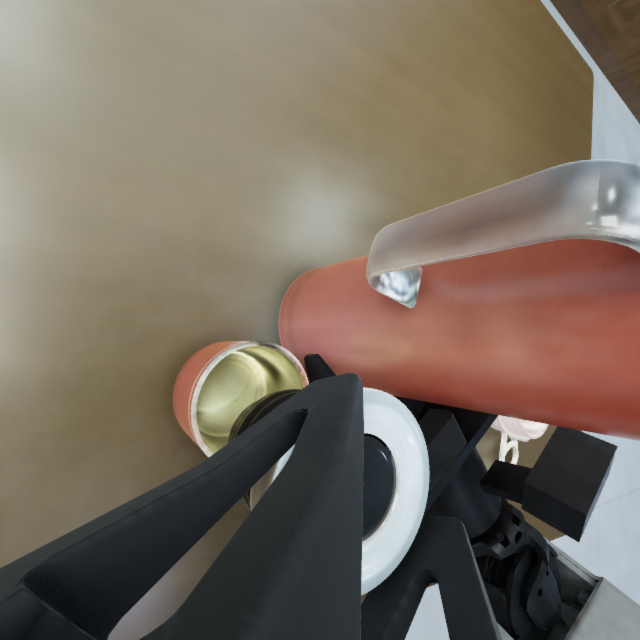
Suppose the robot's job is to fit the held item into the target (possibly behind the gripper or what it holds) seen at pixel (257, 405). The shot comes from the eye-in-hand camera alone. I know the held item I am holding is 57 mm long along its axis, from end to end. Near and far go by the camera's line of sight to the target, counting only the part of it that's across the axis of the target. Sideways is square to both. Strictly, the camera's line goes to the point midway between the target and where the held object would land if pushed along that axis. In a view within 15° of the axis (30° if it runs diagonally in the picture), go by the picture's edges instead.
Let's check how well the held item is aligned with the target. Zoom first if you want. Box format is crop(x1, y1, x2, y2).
crop(80, 290, 430, 640)
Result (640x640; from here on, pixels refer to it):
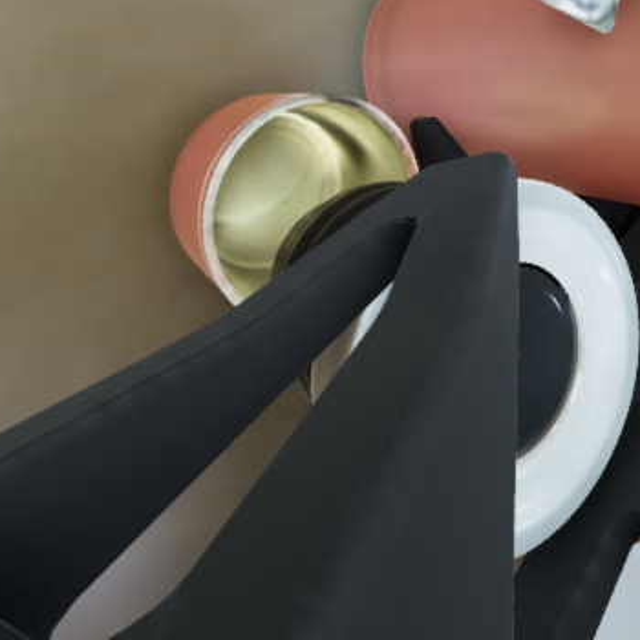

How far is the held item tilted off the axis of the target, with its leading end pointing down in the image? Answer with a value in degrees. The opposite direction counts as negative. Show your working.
Leading end at (342, 273)
50 mm back along its center line: (489, 351)
If it were straight, that would be at (491, 357)
The difference has a component of 4.6 px up in the image
At about 7.3 px/mm, that's 4.6 / 7.3 = 0.6 mm
Its rear end leans asin(0.6 / 50) = 1° that way, so its leading end points down in the image
Answer: 1

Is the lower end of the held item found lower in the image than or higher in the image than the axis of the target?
Lower

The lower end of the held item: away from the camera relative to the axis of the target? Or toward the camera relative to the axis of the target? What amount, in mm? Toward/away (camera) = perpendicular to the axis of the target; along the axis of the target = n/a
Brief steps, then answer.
Leading end at (342, 273), target at (323, 210)
Gap along the axis ≈ 39.9 mm
Pushed straight in, it lands at (275, 235)
Its miss has a component of 31.5 px toward the camera
Scale that way ≈ 3.41 px/mm
Offset = 31.5 / 3.41 = 9.2 mm
Answer: 9.2 mm toward

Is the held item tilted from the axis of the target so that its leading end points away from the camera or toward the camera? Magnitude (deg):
1° away

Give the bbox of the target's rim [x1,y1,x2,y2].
[213, 101, 415, 321]

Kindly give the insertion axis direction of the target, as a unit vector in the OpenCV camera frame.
[-0.56, 0.03, 0.83]

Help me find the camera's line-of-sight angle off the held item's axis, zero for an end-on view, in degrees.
29

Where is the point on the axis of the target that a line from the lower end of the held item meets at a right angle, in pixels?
(398, 240)

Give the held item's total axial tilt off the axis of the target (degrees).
1
